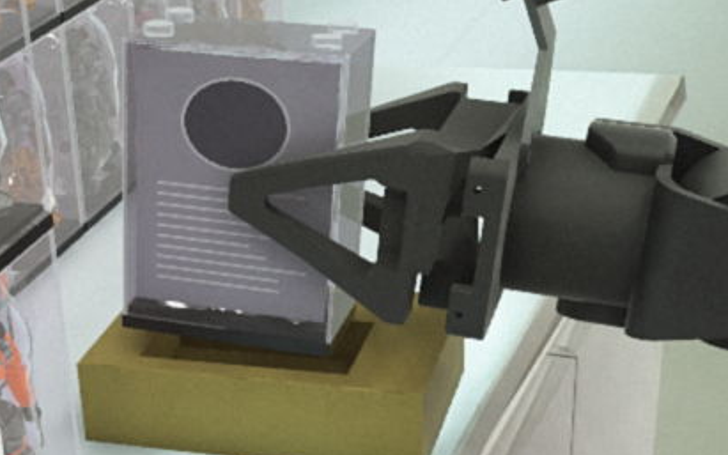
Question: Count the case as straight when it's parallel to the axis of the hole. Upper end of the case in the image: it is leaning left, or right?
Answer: right
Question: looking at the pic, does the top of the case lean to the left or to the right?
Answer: right
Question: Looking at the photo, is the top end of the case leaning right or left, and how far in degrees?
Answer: Right, 5°
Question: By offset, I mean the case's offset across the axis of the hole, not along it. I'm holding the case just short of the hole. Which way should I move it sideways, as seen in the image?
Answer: Right.
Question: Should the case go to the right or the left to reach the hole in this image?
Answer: The right
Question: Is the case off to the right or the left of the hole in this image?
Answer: The left
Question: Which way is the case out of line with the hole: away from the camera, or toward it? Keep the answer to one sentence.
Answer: It is out of line away from the camera.
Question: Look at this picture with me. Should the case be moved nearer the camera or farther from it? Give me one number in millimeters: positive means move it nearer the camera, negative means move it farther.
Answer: +4.5 mm
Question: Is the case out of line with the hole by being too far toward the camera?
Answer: No
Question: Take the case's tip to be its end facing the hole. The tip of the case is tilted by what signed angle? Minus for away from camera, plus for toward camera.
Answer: +2°
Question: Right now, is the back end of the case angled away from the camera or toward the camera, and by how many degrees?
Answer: Away from the camera, 2 degrees
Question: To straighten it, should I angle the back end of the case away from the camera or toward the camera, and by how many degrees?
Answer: Toward the camera, 2 degrees
